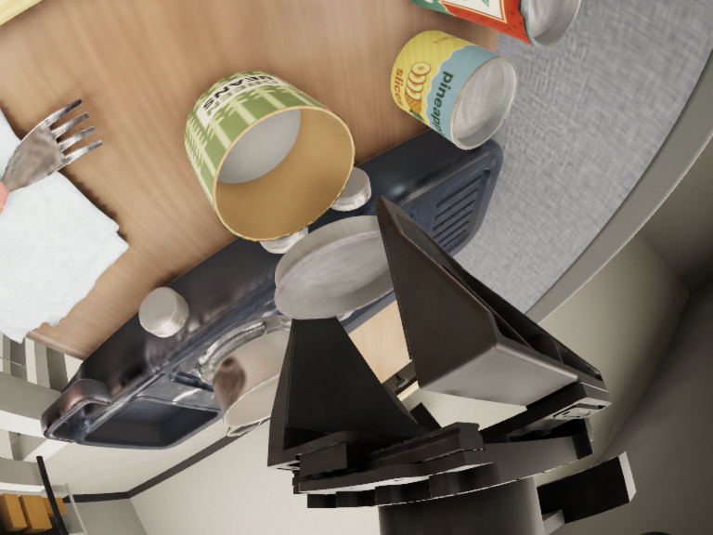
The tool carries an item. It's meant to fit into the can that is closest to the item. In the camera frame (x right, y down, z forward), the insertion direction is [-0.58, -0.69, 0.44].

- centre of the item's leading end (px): x=341, y=262
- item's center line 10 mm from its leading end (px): x=349, y=281
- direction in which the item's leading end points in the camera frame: [-0.36, -0.81, 0.46]
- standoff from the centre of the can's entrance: 26.1 mm
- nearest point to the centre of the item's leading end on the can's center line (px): x=323, y=219
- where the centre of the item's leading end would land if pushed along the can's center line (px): x=310, y=224

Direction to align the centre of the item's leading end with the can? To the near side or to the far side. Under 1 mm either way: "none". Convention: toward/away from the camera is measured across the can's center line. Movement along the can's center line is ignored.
near side

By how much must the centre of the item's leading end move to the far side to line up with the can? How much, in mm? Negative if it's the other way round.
-31.5

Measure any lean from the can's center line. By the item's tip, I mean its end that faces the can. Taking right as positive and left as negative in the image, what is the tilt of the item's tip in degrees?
13.9°
